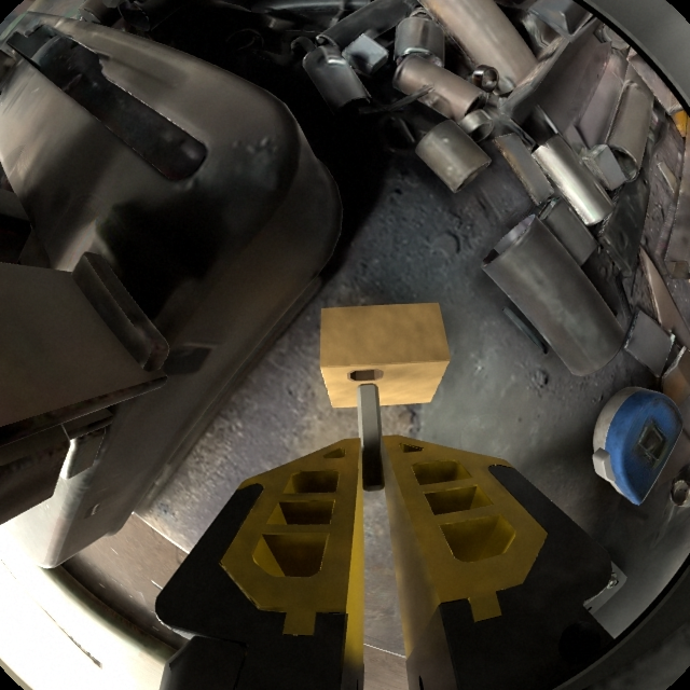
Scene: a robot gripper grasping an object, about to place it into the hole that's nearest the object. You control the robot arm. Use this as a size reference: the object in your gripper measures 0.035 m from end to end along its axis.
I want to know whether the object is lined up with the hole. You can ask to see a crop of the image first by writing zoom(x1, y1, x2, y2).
zoom(270, 330, 430, 490)
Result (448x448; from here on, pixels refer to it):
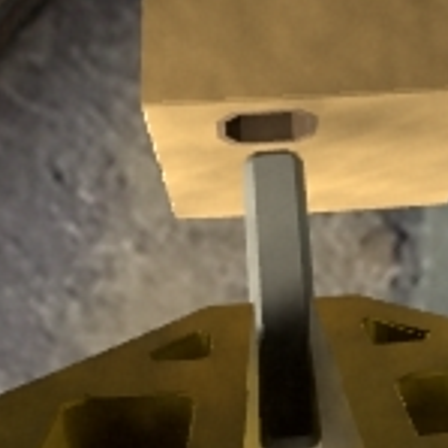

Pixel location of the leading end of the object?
[272, 154]

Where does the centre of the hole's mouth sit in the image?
[267, 128]

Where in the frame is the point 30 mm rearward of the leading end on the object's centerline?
[288, 406]

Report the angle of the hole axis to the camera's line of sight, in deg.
65°

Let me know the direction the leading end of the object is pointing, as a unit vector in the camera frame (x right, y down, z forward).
[-0.03, -0.84, 0.54]

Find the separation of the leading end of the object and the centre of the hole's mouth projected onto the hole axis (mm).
4.4 mm

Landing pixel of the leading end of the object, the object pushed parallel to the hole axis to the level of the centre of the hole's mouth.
[270, 121]

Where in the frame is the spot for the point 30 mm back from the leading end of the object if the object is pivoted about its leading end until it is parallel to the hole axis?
[284, 408]

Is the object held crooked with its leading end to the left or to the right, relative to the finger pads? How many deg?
right, 1°

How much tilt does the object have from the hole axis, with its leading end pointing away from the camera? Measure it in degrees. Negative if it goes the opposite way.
2

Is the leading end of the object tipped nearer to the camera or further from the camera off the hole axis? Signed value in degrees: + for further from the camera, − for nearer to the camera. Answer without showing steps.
2

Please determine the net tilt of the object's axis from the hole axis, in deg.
2°
